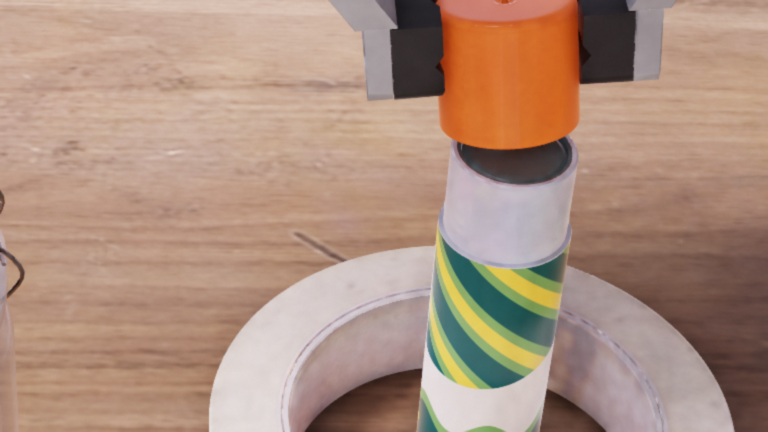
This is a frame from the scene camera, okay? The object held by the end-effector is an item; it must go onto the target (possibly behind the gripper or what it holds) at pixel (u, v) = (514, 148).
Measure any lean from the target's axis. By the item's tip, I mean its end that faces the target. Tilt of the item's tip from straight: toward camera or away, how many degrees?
Toward, 10.8°
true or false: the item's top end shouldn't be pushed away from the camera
true
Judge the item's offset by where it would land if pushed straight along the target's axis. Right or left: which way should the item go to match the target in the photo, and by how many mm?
Right, 1.7 mm
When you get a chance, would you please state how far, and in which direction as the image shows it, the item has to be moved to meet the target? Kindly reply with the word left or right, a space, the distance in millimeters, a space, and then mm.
right 1.7 mm
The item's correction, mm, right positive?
1.7 mm
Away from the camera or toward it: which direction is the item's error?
Away from the camera.
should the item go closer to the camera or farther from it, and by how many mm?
closer to the camera, 1.2 mm
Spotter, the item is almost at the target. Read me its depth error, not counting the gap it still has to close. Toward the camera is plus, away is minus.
-1.2 mm
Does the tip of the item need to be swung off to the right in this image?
No.
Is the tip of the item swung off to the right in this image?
Yes.
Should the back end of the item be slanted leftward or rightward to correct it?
It should be slanted rightward.
